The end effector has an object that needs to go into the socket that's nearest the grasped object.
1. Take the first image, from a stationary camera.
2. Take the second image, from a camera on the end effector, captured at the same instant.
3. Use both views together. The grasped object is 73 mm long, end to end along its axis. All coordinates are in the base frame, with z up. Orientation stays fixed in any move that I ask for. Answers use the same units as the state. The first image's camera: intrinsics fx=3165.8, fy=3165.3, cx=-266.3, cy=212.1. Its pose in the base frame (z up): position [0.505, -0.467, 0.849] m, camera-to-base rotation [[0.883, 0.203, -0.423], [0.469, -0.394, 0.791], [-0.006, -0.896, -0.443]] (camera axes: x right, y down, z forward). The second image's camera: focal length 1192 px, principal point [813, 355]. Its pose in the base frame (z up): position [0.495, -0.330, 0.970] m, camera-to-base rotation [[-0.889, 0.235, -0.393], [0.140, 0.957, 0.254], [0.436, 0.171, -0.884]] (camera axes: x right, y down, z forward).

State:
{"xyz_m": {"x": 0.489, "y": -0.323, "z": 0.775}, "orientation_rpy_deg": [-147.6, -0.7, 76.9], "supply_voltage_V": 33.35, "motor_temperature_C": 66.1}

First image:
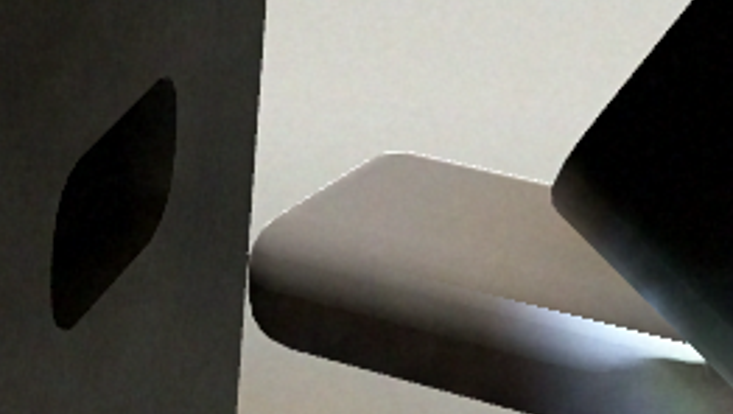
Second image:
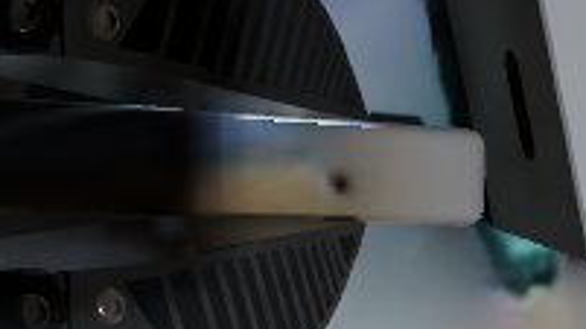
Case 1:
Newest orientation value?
[-147.6, -0.7, 76.9]
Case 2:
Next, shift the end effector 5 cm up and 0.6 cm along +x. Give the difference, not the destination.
{"x": 0.006, "y": 0.000, "z": 0.050}
